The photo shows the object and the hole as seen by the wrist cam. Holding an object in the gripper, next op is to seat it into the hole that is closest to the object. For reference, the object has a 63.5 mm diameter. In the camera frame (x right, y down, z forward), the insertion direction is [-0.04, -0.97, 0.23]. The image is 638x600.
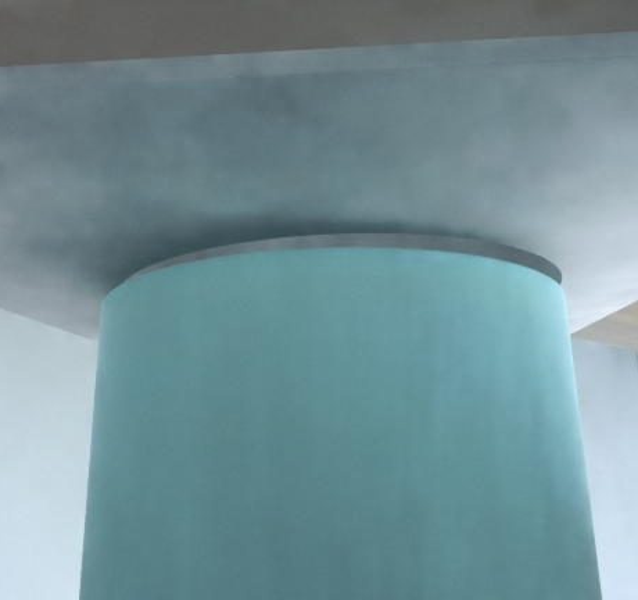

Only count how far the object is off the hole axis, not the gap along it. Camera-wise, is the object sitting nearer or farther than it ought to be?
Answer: nearer
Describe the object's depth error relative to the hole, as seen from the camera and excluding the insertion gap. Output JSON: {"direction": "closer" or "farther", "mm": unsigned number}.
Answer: {"direction": "closer", "mm": 3.4}
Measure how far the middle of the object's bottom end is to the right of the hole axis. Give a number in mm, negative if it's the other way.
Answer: -1.0
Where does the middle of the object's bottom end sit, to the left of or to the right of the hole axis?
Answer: Left
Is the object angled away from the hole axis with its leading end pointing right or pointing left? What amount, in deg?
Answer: Right, 1°
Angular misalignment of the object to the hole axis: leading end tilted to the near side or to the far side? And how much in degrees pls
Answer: Far side, 1°
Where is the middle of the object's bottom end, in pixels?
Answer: [335, 318]
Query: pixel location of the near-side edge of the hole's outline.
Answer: [341, 233]
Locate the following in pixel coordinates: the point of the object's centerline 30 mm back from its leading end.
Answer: [341, 536]
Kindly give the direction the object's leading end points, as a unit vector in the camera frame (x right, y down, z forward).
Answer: [-0.03, -0.97, 0.24]
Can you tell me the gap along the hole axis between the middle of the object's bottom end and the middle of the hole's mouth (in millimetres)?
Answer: 2.8 mm
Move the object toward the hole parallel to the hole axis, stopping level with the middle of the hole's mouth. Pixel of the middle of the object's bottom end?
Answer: [335, 299]
